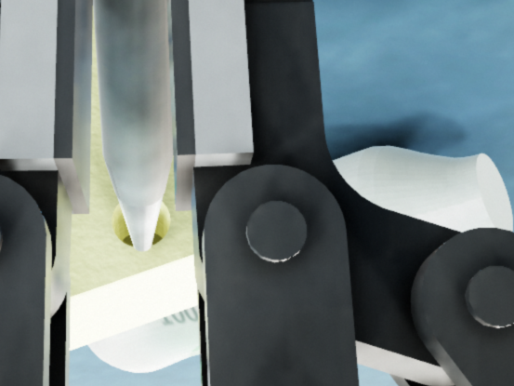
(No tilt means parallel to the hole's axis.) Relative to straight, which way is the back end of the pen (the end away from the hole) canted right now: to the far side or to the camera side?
Far side

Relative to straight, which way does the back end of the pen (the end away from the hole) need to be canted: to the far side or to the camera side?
Camera side

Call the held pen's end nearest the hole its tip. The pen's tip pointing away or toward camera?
toward

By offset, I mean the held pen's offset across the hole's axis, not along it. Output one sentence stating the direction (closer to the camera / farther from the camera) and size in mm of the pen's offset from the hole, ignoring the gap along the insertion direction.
The pen is 4.3 mm closer to the camera.
